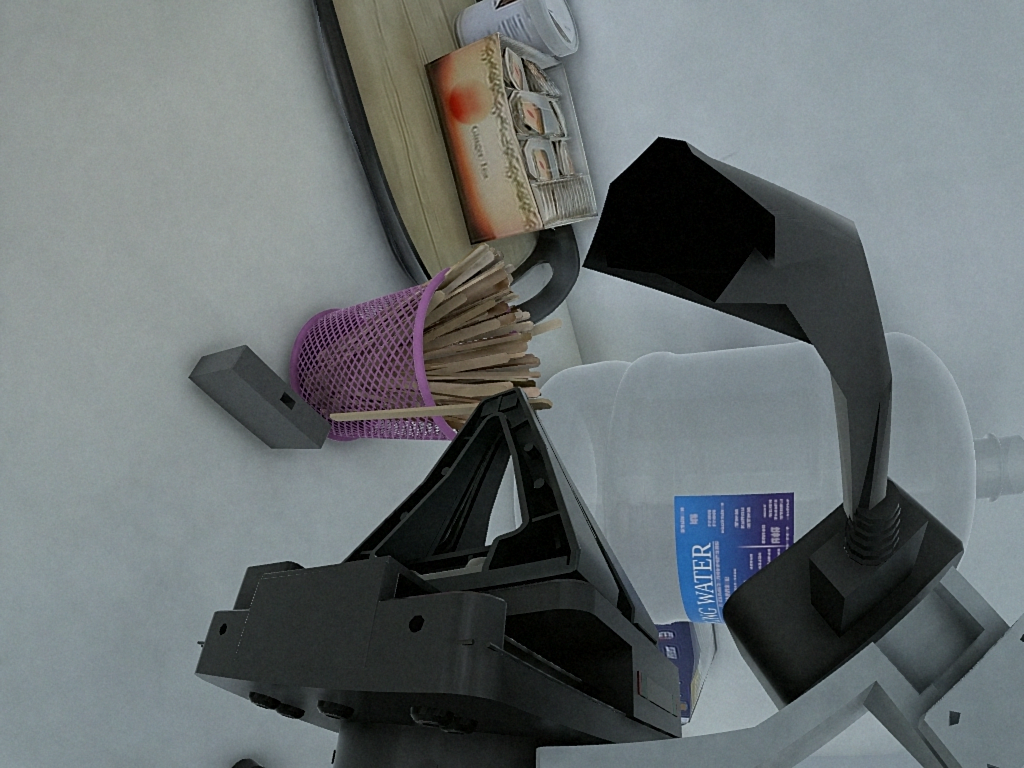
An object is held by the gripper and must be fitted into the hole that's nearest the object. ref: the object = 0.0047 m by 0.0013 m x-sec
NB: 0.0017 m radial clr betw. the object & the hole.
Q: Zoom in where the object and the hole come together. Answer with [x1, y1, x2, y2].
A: [270, 340, 420, 490]
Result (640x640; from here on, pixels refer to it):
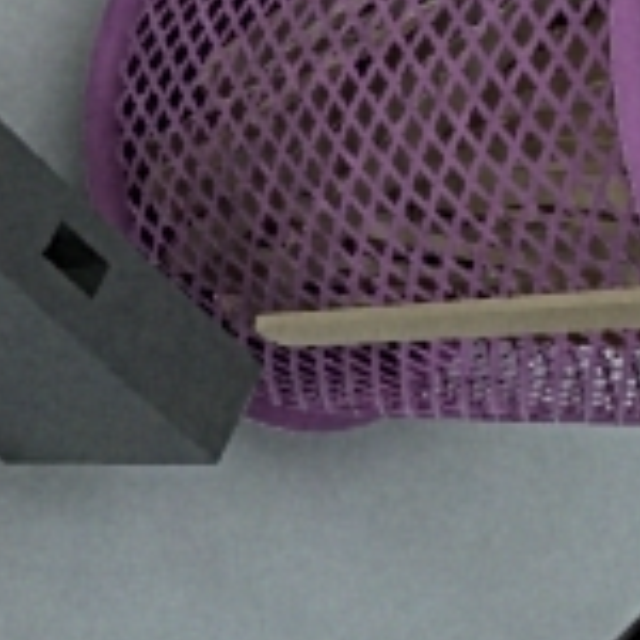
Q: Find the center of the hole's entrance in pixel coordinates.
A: (76, 259)
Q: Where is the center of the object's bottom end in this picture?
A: (265, 331)
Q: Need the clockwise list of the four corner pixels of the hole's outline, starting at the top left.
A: (61, 219), (111, 265), (92, 300), (41, 254)
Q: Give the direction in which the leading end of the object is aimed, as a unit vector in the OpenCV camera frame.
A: [-0.81, 0.08, 0.58]
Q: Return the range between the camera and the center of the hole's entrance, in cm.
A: 24.7 cm
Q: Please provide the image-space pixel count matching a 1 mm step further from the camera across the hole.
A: 7.4
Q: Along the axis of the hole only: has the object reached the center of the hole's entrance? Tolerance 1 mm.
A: no
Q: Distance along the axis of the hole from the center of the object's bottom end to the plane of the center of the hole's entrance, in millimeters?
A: 23 mm
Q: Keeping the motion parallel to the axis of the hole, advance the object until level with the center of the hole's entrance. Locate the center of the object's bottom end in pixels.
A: (127, 339)
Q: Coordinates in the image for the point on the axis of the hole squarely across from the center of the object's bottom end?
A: (213, 245)
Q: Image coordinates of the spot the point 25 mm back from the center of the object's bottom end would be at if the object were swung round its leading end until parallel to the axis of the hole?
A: (438, 321)
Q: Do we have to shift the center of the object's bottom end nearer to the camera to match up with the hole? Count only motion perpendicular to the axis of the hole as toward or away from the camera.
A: yes
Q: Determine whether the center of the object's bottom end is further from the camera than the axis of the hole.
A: yes
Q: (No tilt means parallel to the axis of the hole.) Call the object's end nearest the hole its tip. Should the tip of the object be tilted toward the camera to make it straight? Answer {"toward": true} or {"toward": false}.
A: {"toward": true}
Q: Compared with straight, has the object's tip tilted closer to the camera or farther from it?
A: Farther from the camera.
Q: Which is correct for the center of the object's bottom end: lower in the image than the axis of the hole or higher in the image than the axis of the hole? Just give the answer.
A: lower
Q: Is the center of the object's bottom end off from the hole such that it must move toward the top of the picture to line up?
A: yes
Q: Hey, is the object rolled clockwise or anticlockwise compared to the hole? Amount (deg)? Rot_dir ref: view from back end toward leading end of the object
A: Can't tell exactly from this view: somewhere between 3 deg anticlockwise and 32 deg anticlockwise. A closer look or another angle would help.
